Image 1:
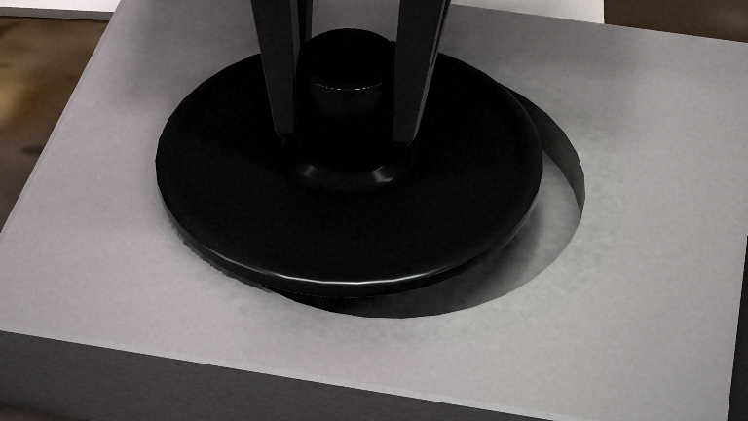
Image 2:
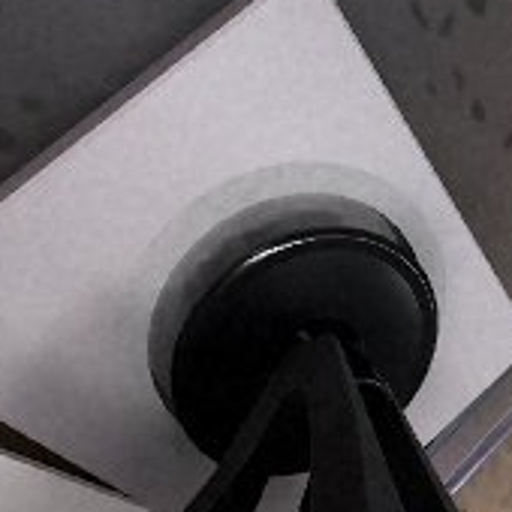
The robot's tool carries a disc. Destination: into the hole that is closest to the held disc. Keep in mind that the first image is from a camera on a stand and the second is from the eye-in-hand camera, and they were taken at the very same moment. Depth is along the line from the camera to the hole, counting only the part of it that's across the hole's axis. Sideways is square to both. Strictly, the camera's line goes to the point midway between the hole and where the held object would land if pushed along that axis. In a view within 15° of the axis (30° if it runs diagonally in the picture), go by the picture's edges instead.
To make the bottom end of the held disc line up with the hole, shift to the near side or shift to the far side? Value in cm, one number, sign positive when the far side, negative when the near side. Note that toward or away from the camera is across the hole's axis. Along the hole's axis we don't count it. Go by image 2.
-0.85
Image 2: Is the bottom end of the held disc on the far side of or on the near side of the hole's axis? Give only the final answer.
far side
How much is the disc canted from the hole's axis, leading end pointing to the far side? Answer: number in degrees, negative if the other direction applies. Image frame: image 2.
-0.7
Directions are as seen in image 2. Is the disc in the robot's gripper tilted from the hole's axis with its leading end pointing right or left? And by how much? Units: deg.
right, 0.4 deg
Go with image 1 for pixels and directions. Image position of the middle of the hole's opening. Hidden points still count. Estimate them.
(389, 179)
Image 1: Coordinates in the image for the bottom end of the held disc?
(349, 165)
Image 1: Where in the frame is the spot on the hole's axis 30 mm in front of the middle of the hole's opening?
(392, 58)
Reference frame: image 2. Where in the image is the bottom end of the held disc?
(314, 355)
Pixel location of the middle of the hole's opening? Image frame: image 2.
(300, 332)
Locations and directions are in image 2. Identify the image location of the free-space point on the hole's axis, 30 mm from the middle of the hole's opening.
(346, 395)
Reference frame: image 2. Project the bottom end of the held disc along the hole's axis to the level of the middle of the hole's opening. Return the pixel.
(313, 353)
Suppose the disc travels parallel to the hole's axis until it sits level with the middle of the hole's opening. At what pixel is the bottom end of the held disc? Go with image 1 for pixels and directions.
(349, 168)
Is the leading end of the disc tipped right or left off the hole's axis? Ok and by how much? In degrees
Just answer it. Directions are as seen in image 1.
right, 0.5 deg
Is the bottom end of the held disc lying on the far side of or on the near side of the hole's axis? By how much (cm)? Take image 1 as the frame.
far side, 0.32 cm
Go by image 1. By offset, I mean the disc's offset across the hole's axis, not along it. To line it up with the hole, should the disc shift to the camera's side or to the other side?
the camera's side
